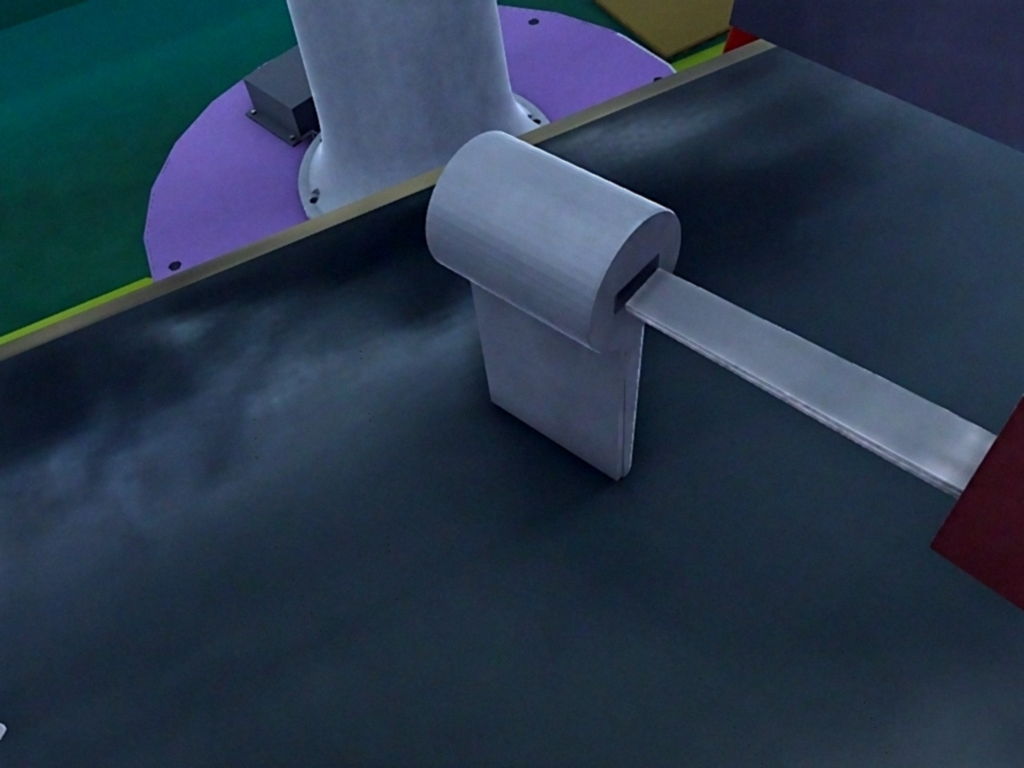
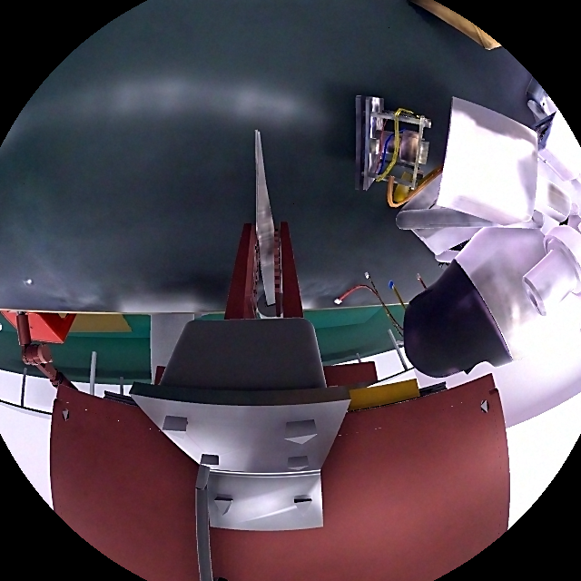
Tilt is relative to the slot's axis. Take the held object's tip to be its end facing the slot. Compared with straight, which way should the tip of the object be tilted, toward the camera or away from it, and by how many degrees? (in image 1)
Toward the camera, 5°
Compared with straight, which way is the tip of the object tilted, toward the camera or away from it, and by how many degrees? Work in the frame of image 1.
Away from the camera, 5°
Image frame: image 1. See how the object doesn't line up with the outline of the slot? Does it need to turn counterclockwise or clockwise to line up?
clockwise
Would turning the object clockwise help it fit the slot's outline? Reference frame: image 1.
Yes.
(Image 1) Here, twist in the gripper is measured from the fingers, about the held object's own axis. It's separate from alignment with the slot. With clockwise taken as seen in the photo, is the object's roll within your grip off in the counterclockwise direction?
Yes
